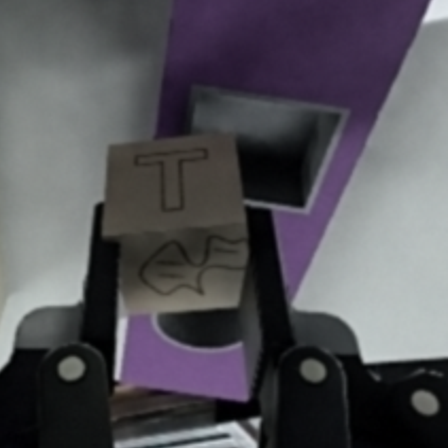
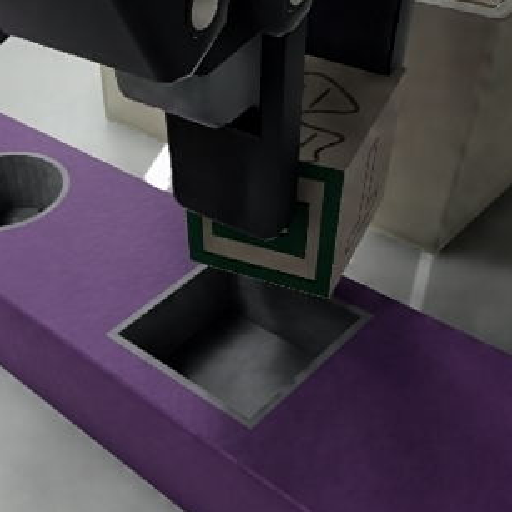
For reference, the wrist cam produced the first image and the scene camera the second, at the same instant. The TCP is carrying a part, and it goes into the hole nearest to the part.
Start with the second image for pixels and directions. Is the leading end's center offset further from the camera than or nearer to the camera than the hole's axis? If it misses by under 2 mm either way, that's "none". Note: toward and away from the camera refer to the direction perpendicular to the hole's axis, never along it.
Further
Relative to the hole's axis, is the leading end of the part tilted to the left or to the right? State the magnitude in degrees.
2° right
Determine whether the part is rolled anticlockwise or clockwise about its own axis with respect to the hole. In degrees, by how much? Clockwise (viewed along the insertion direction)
15° anticlockwise
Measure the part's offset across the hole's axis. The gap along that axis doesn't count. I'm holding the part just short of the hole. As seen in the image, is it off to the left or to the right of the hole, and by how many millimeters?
To the right, 8.2 mm
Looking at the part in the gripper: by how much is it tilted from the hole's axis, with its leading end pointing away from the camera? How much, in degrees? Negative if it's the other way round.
5
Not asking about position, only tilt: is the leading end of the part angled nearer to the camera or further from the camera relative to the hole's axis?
Further
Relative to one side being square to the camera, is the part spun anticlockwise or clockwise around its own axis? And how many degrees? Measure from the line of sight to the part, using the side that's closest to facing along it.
20° clockwise
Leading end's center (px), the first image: [178, 181]
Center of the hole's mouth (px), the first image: [255, 154]
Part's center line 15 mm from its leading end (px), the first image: [179, 225]
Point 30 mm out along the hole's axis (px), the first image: [255, 242]
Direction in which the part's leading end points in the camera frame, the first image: [-0.01, -0.72, 0.69]
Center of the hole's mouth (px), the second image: [237, 325]
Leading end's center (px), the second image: [286, 230]
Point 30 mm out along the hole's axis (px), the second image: [244, 198]
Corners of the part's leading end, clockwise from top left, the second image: [251, 172], [382, 201], [328, 300], [189, 260]
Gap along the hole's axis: 10.9 mm
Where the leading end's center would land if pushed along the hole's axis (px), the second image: [282, 272]
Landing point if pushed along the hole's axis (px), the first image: [181, 152]
